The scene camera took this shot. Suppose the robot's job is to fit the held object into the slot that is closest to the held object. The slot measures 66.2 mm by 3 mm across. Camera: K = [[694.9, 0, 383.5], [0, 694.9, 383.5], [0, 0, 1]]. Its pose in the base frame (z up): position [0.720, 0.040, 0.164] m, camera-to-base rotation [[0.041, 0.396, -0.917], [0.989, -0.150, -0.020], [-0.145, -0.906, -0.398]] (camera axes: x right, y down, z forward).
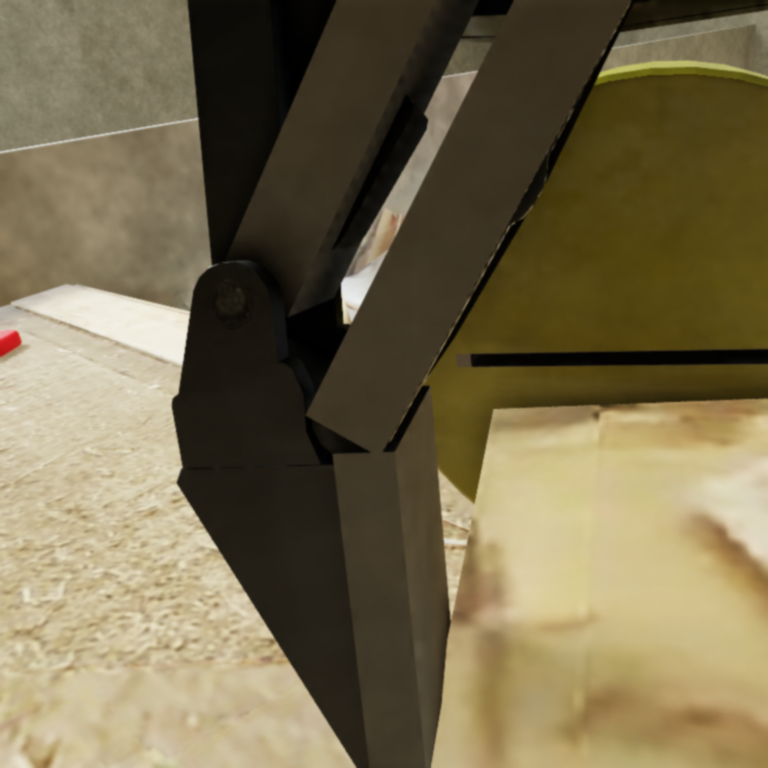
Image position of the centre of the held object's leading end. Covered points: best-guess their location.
[654, 406]

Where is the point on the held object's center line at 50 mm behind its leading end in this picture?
[717, 617]

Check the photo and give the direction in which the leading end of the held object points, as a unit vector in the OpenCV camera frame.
[0.16, -0.52, 0.84]

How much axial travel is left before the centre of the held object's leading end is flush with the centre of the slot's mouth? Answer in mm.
8 mm

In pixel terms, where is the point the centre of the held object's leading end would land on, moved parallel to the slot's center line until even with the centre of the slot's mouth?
[655, 388]

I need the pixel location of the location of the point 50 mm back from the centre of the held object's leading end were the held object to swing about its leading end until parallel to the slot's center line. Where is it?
[651, 580]

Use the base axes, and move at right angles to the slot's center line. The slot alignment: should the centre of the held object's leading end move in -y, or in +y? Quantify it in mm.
-y, 4 mm

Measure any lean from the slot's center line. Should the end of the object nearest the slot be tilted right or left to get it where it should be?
right

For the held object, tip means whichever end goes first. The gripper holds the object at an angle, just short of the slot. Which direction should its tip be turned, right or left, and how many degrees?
Right, 9 degrees

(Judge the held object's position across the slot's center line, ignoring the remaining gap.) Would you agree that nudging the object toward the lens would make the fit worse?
No

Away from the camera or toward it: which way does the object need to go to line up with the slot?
toward

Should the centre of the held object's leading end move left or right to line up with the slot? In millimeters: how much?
Left, 4 mm

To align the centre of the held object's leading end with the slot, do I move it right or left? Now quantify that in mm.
Left, 4 mm

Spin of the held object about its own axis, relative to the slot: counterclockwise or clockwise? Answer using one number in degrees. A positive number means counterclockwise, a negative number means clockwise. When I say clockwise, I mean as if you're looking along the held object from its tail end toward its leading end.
-2

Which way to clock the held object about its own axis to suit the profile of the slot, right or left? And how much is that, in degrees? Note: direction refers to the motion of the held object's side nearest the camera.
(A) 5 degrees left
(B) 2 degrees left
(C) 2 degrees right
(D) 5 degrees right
B

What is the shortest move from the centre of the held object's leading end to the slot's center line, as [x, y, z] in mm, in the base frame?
[-1.5, -3.7, 6.6]

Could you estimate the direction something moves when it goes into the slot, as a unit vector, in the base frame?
[-0.93, 0.38, 0.00]

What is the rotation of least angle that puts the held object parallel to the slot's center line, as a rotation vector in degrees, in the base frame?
[-3, -6, -9]

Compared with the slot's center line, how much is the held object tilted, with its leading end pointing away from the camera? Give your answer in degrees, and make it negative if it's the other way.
-6
